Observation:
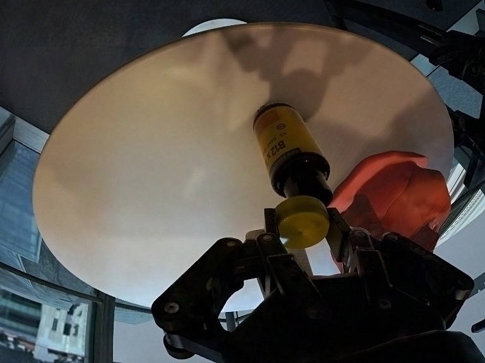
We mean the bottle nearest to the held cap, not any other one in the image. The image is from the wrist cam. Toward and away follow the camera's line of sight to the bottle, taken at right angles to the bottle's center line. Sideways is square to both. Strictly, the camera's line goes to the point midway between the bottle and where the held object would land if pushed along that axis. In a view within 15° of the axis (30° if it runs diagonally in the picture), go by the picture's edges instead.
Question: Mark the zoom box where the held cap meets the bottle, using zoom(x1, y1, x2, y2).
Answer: zoom(220, 150, 350, 280)
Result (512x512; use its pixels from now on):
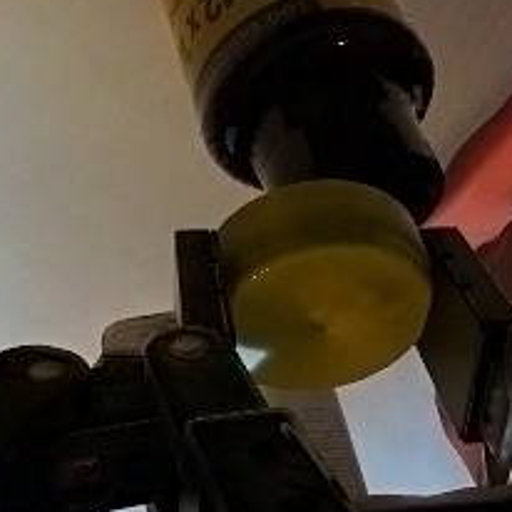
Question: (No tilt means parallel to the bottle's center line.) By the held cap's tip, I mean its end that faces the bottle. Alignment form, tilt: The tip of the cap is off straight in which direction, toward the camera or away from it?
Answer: The tip is off straight by 13° away from the camera.
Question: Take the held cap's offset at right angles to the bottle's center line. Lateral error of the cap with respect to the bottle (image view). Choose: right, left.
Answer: Left
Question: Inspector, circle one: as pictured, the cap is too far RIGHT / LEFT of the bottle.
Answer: Left
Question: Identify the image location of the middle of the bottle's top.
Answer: [365, 210]
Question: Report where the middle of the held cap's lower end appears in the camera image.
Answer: [311, 264]
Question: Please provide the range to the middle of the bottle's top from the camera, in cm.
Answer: 18.1 cm
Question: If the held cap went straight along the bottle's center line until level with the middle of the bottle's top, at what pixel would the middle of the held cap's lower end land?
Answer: [299, 229]
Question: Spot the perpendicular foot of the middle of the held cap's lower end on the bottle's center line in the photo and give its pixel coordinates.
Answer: [378, 245]
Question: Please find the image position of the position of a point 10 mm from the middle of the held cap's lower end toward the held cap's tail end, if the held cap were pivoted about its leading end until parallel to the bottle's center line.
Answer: [327, 311]
